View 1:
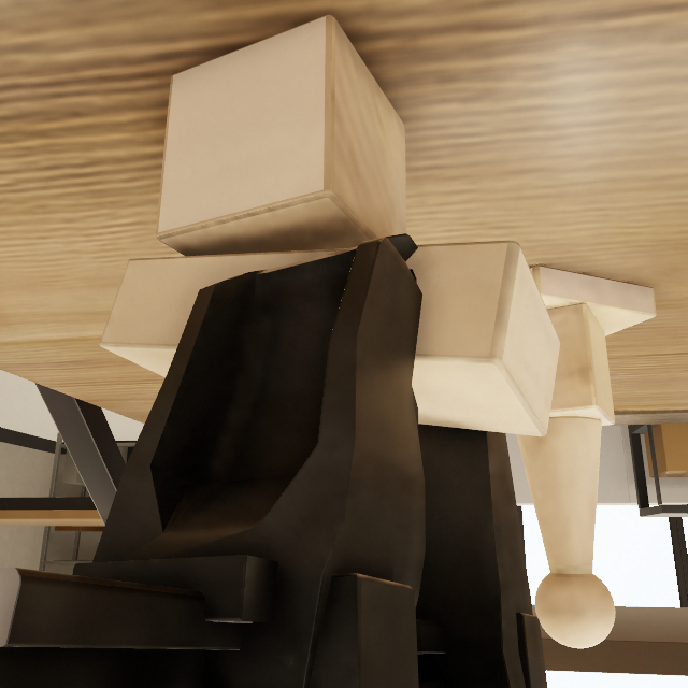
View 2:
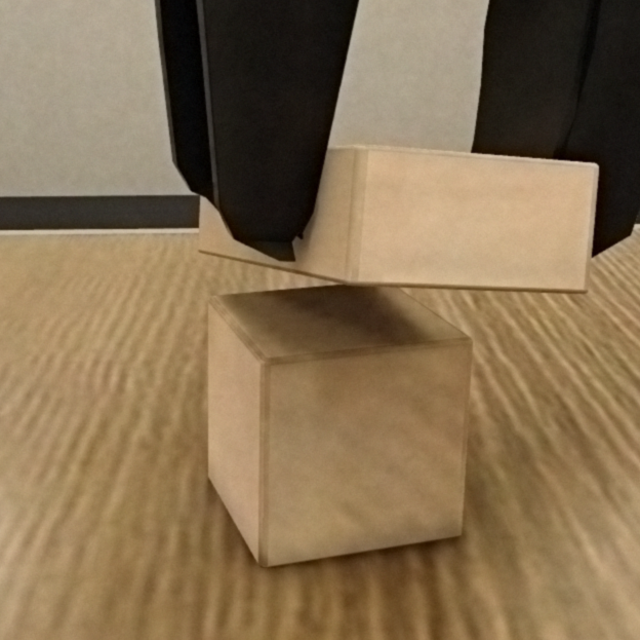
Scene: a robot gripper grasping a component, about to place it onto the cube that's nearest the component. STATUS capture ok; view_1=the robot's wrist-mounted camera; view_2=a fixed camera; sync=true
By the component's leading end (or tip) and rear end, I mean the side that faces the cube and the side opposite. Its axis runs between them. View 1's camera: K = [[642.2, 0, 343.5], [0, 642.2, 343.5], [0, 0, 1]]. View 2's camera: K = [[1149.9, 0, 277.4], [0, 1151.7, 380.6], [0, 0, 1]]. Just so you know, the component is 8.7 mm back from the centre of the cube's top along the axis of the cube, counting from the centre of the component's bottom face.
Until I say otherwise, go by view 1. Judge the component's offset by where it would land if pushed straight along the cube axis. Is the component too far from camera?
No
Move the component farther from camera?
Yes
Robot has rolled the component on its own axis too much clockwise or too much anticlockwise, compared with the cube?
anticlockwise
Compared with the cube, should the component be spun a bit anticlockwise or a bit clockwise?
clockwise
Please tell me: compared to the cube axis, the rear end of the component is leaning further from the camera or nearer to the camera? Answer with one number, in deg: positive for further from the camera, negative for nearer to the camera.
-1
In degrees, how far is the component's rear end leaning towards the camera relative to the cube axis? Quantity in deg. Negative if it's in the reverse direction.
+1
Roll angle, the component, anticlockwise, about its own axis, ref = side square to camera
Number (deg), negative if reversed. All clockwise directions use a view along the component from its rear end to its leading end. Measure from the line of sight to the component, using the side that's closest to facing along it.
+34
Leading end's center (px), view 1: [337, 298]
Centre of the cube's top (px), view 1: [287, 257]
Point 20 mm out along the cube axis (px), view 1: [283, 379]
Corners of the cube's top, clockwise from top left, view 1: [149, 238], [331, 192], [411, 274], [258, 302]
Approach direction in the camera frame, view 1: [0.01, -0.95, 0.30]
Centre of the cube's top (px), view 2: [333, 314]
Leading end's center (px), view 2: [362, 270]
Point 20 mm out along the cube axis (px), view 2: [334, 171]
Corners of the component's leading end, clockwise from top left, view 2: [195, 252], [370, 259], [591, 294], [350, 286]
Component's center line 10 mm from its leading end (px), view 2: [367, 192]
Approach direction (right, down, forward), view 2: [0.01, 0.93, 0.35]
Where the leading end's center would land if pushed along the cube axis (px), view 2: [361, 334]
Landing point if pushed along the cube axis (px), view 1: [337, 244]
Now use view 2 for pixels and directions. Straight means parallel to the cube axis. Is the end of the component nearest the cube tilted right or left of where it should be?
left
